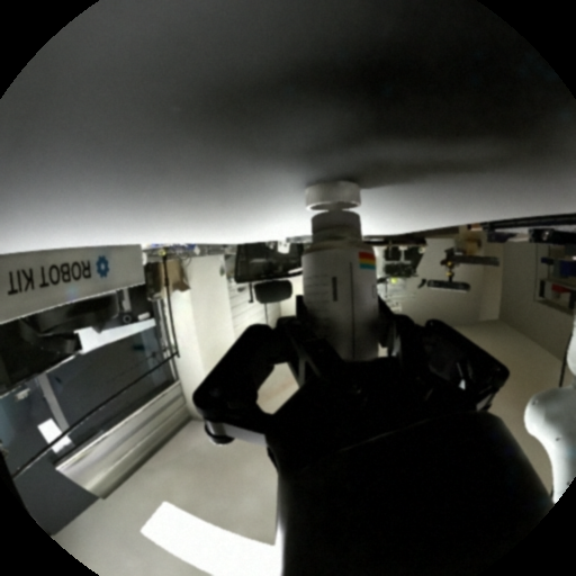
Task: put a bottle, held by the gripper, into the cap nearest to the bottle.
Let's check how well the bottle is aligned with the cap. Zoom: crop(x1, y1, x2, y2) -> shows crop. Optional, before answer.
crop(230, 180, 440, 390)
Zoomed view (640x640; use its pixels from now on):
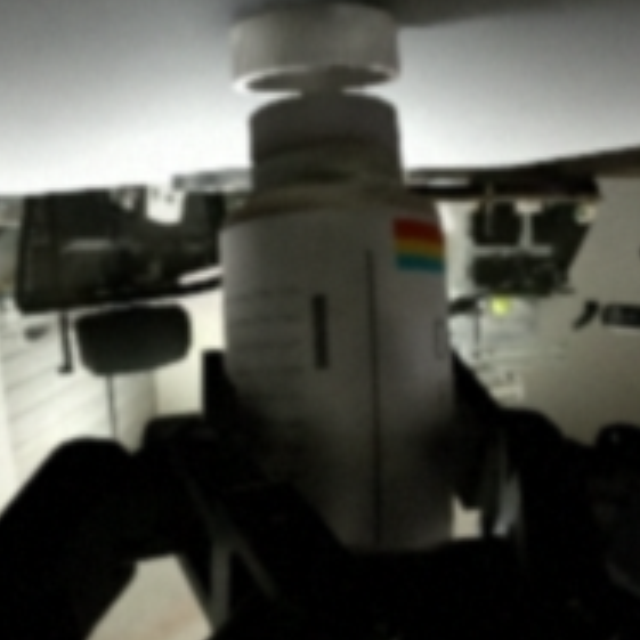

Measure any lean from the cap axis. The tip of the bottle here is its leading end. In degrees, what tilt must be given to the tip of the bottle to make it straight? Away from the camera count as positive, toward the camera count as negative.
-13°

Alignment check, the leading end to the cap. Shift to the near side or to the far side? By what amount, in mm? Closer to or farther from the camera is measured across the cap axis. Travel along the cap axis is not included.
Can't tell exactly from this view: somewhere between 3.0 mm to the near side and 18.0 mm to the far side. I'd look again from closer, or from another side.

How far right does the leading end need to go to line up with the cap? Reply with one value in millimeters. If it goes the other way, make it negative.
-0.7
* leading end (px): (322, 119)
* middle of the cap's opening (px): (316, 82)
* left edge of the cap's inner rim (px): (242, 87)
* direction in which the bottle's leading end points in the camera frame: [-0.03, -1.00, 0.06]
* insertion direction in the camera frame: [-0.07, -0.98, -0.16]
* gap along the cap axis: 9.3 mm
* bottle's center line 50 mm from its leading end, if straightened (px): (334, 332)
